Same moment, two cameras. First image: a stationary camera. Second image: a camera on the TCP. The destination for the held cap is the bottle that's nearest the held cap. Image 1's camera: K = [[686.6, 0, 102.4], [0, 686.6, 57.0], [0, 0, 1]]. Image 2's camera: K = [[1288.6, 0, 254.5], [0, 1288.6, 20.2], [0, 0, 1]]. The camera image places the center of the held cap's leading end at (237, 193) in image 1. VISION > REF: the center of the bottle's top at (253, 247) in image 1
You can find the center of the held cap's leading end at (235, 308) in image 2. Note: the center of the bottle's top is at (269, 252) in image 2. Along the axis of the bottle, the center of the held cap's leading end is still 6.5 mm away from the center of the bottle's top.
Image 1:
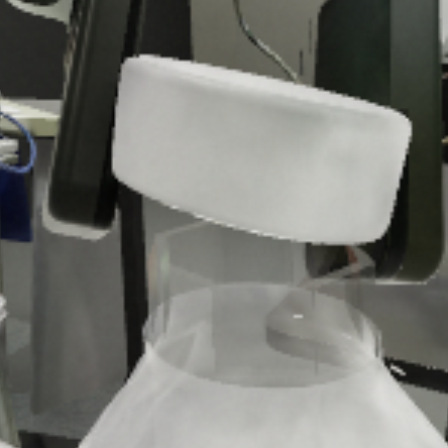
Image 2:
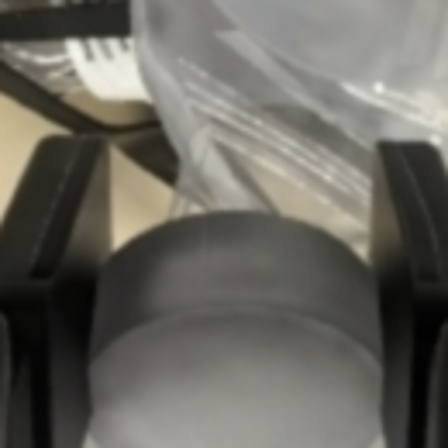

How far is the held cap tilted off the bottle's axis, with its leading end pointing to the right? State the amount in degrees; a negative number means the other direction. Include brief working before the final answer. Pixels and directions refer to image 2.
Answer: Leading end at (235, 308)
10 mm back along its center line: (235, 392)
If it were straight, that would be at (207, 388)
The difference has a component of 27.2 px to the right
At about 10.7 px/mm, that's 27.2 / 10.7 = 2.5 mm
Its rear end leans asin(2.5 / 10) = 14° that way, so its leading end points to the left
Answer: -14

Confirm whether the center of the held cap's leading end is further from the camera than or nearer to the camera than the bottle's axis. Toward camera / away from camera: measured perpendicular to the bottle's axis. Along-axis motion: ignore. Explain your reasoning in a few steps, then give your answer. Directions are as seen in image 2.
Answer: Image 2: leading end at (235, 308), bottle at (269, 252)
Image 1: leading end at (237, 193), bottle at (253, 247)
Let g be the gap along the axis, d the offset away from image 2's camera, and s the offset to the right in image 2
s ≈ -1.5 mm
In image 2 it looks 6.3 mm out along the axis: 0.75 g + 0.67 d = 6.3
In image 1 it looks 5.5 mm out along the axis: 0.95 g - 0.32 d + 0.01 s = 5.5
Solving: g = 6.5 mm, d = 2.1 mm
Answer: Further
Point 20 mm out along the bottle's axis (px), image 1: (245, 64)
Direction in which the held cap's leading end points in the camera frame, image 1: [-0.20, 0.98, 0.07]
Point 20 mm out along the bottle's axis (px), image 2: (217, 411)
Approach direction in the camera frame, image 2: [0.24, -0.58, 0.78]
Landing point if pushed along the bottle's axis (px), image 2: (251, 260)
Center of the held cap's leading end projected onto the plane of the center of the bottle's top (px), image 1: (240, 254)

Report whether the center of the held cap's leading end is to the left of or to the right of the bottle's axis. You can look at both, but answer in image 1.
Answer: Left

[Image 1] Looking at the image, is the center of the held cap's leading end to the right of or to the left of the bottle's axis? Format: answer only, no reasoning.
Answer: Left
